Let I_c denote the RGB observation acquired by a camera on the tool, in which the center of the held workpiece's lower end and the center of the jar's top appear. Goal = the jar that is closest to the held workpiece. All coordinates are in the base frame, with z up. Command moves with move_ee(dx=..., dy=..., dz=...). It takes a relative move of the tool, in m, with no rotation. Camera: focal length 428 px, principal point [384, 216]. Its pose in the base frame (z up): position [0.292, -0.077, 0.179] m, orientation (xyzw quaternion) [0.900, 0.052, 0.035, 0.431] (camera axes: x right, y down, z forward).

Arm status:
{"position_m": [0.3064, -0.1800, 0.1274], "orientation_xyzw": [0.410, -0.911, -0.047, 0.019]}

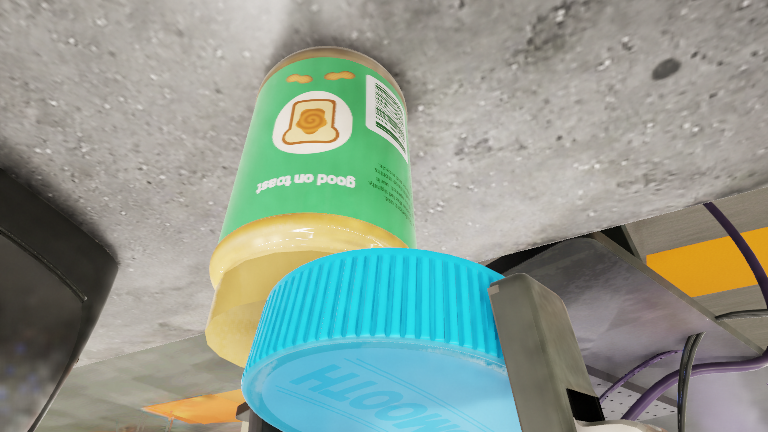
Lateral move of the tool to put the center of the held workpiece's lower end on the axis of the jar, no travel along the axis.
move_ee(dx=-0.0236, dy=-0.0292, dz=0.0000)
